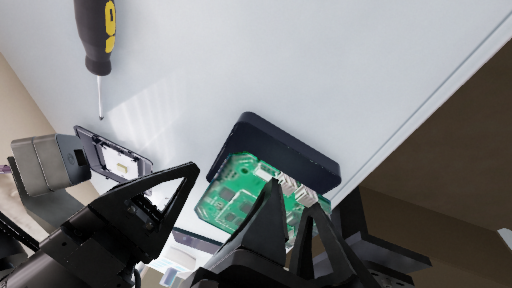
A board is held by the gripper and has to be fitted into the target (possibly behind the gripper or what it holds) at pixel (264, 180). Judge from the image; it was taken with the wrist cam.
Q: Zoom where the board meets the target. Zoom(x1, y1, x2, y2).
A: zoom(170, 8, 450, 288)
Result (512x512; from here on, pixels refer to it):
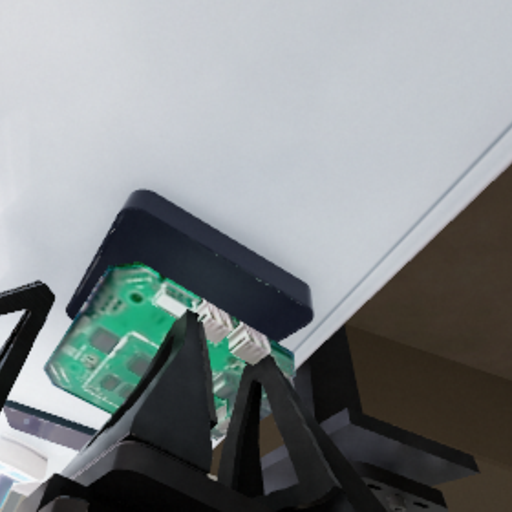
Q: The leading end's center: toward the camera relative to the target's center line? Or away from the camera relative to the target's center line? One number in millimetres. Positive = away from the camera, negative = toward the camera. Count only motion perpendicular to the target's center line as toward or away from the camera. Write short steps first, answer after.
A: Leading end at (160, 369), target at (172, 315)
Gap along the axis ≈ 30.3 mm
Pushed straight in, it lands at (172, 323)
Its miss has a component of 7.8 px away from the camera
Scale that way ≈ 1.06 px/mm
Offset = 7.8 / 1.06 = 7.4 mm
So: 7.4
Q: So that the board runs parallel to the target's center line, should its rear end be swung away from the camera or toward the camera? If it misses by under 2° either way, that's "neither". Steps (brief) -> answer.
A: If it were straight, the board would be seen about 61° from end-on
It's seen about 51° from end-on
Its rear end leans 61 - 51 = 10° toward the camera, so its leading end points away from the camera
So: Away
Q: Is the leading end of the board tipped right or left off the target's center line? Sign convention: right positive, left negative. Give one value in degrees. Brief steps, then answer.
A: Leading end at (160, 369)
10 mm back along its center line: (157, 385)
If it were straight, that would be at (155, 387)
The difference has a component of 1.5 px right
At about 2.02 px/mm, that's 1.5 / 2.02 = 0.7 mm
Its rear end leans asin(0.7 / 10) = 4° that way, so its leading end points left
So: -4
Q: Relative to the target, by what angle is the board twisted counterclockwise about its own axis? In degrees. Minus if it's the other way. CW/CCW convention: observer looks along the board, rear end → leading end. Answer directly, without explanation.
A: -1
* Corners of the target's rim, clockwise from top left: (127, 202), (319, 315), (201, 387), (63, 315)
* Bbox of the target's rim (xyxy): [63, 202, 319, 387]
